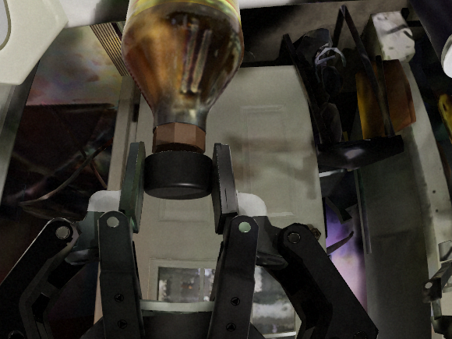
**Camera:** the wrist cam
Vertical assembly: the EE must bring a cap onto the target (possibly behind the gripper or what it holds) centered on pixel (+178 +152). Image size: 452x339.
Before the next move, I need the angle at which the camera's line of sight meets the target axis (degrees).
69.6

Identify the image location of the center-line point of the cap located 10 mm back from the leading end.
(178, 182)

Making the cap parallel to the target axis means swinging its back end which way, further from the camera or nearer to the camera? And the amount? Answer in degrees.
0.8° nearer

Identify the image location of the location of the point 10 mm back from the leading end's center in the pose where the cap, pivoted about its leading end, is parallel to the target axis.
(177, 182)

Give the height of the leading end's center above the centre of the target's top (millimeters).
5.6

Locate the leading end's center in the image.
(178, 161)

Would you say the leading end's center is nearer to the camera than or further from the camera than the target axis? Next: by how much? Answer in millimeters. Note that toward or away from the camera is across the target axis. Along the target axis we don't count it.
2.6 mm nearer

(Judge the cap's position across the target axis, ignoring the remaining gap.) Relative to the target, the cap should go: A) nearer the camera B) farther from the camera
B

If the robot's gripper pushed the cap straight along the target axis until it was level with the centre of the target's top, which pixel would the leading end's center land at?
(178, 150)

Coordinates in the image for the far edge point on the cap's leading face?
(178, 171)

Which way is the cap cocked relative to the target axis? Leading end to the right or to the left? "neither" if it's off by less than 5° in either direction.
neither
